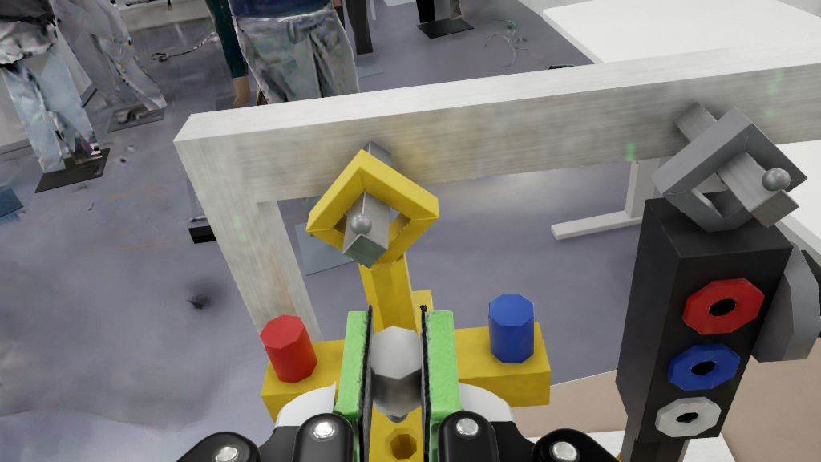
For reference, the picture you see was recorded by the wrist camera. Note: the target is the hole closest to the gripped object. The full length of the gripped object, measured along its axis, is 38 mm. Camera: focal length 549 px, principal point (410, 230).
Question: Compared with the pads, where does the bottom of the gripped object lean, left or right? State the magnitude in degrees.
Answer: right, 1 degree
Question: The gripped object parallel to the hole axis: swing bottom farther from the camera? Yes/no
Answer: no
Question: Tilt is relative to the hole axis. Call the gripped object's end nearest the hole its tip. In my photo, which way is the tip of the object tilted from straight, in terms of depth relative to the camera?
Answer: Away from the camera
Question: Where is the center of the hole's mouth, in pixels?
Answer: (402, 444)
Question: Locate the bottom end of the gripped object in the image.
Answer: (397, 418)
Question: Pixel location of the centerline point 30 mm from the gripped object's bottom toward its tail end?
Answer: (396, 367)
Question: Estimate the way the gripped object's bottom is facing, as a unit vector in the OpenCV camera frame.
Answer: [0.00, 0.71, 0.70]
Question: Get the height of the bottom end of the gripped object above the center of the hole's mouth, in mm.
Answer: 16 mm
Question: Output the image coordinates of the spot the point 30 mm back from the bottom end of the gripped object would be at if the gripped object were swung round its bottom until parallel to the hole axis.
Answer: (382, 357)
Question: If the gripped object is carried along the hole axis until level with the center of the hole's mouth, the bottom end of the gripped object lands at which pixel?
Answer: (403, 444)
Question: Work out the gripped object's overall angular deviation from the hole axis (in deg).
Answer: 10 degrees
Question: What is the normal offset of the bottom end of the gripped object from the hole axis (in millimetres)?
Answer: 1 mm
